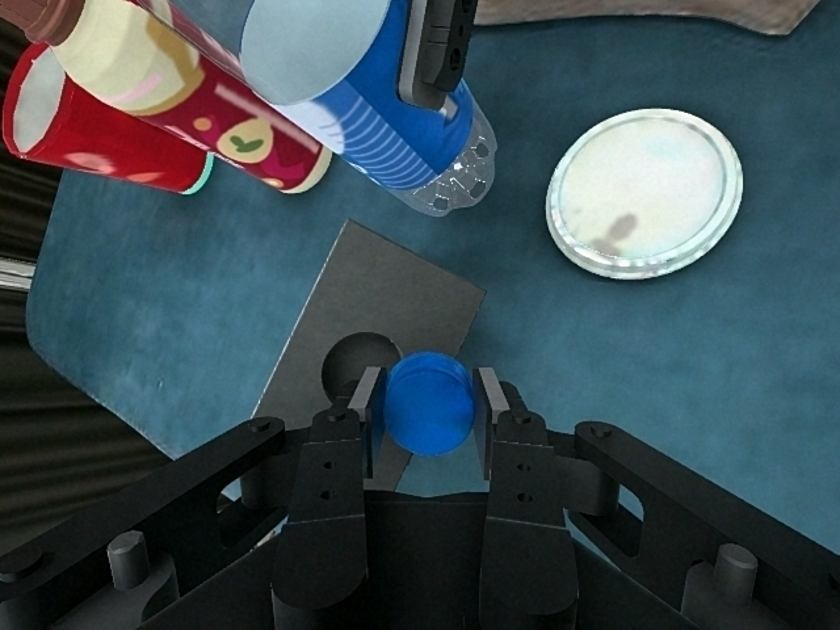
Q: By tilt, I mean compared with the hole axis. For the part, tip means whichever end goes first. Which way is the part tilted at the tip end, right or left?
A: Right
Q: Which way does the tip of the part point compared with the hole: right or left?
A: Right
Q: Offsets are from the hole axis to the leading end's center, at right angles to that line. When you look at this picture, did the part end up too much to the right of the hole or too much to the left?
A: right
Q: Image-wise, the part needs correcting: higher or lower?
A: Higher
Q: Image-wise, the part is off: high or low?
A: Low
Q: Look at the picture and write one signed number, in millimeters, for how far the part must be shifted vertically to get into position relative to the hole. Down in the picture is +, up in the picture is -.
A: -3.6 mm
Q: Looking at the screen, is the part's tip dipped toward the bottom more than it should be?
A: No
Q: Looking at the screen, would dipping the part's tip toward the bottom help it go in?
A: Yes
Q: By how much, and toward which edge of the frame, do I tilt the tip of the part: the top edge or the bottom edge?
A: 9.2° toward the bottom edge
